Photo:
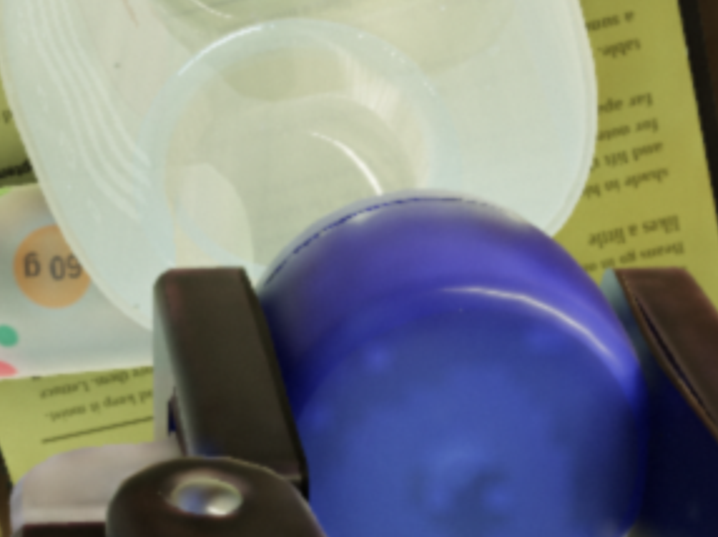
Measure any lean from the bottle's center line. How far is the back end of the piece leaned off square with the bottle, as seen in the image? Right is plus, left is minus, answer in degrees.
7°

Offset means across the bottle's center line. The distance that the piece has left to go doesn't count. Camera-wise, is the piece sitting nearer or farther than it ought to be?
nearer

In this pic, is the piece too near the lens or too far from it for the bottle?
Too near

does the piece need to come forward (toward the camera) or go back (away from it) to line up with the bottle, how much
back, 3 mm

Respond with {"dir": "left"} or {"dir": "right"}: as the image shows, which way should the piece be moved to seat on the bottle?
{"dir": "left"}

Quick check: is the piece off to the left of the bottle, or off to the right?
It's off to the right.

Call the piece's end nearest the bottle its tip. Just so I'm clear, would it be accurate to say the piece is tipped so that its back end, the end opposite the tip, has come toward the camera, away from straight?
Yes

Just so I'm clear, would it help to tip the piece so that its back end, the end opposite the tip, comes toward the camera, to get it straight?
No
